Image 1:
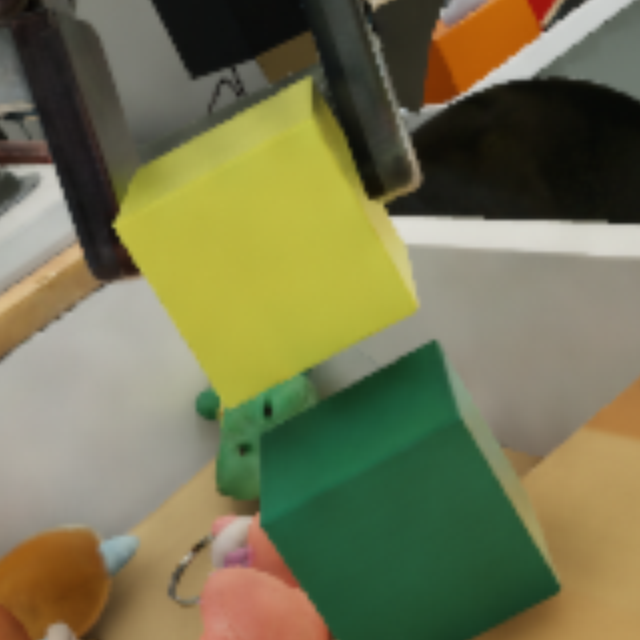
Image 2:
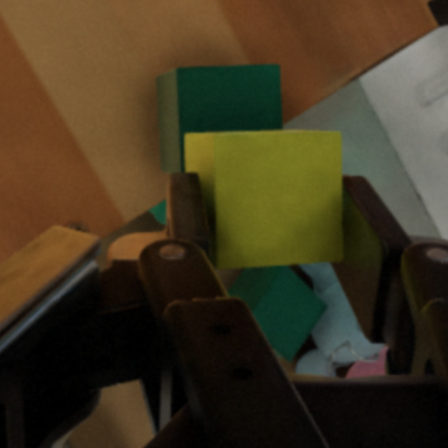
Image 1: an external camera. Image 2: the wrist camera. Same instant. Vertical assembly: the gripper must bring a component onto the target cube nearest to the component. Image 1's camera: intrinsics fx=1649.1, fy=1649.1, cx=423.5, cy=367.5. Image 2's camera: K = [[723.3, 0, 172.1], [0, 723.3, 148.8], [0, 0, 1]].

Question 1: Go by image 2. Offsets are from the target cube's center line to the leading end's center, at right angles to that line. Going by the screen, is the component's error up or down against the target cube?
The error is down on the screen.

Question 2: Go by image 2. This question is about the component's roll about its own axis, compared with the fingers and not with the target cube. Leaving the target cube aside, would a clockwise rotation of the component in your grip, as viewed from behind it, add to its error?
No

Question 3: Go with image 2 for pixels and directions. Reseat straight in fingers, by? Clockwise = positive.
+2°
